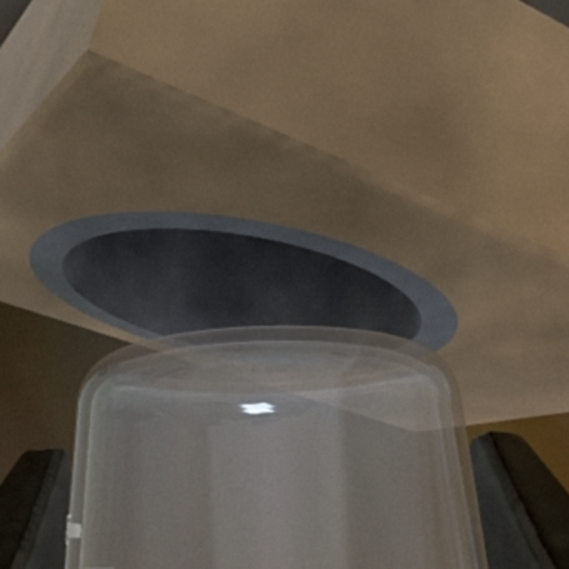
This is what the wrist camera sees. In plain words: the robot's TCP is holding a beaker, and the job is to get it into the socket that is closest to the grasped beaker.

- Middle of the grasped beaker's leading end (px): [265, 357]
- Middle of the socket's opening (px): [237, 303]
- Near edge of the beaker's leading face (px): [276, 318]
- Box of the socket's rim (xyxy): [63, 228, 421, 359]
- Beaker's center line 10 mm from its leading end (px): [269, 459]
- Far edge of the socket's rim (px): [233, 352]
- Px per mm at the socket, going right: 8.5
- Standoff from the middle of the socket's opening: 5.7 mm
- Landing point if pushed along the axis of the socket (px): [271, 307]
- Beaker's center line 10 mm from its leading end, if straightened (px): [253, 457]
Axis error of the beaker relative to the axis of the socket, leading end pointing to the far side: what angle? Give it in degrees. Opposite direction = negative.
-4
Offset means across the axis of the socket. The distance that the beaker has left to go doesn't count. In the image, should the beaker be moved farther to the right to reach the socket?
No
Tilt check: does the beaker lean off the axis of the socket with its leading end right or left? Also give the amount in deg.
10 degrees left
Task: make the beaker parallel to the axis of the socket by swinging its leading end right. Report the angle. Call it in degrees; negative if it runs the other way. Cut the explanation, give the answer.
10
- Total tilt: 11 degrees
